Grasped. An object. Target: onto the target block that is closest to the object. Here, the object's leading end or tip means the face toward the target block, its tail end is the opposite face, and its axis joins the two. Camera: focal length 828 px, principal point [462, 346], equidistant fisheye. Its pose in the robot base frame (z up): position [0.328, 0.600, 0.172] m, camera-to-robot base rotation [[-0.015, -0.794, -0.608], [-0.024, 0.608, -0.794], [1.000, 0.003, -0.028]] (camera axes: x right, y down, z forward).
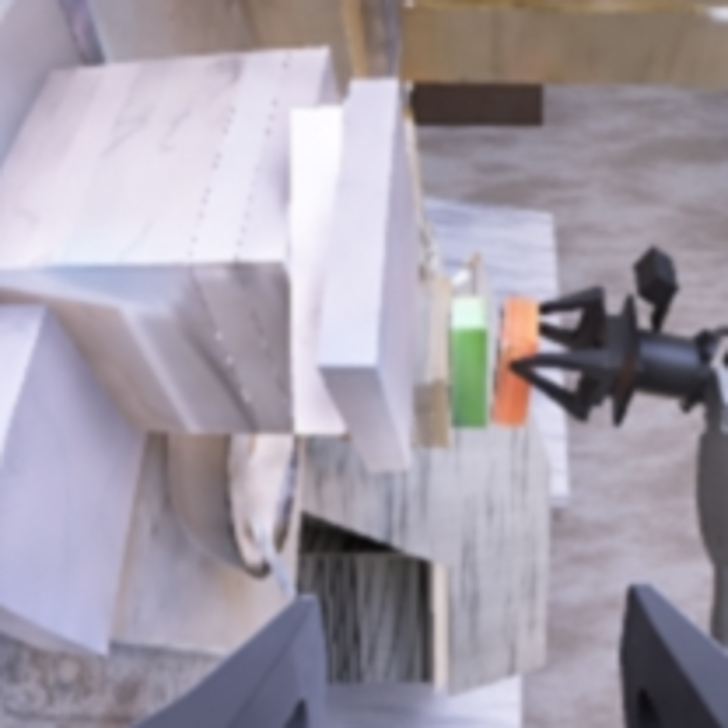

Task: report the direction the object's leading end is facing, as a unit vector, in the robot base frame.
[0.08, -0.06, -0.99]
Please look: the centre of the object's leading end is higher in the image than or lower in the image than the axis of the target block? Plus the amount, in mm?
Unclear from this view: probably between 4.0 mm higher and 9.0 mm lower. I'd look again from closer, or from another side.
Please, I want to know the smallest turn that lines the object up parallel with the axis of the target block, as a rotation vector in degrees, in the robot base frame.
[3, 5, 0]
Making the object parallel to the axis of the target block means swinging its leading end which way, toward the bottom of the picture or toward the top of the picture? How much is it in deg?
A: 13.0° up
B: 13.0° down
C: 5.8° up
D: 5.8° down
D
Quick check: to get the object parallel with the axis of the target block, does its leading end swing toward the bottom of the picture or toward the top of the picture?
down
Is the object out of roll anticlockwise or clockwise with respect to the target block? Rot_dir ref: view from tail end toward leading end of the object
anticlockwise
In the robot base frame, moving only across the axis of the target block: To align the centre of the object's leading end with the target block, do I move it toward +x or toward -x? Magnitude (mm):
Hard to tell from this view: somewhere between 12.0 mm +x and 28.0 mm +x. A closer look or another angle would help.
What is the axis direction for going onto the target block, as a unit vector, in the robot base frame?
[0.00, 0.00, -1.00]
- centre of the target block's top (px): [487, 361]
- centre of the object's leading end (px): [496, 360]
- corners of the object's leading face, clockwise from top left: [503, 295], [500, 341], [490, 423], [494, 376]
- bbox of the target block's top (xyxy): [487, 295, 487, 428]
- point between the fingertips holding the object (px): [512, 338]
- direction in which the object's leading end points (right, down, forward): [-0.99, -0.10, 0.03]
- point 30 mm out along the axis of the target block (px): [523, 362]
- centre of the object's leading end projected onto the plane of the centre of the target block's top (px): [487, 360]
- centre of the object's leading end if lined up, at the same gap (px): [497, 362]
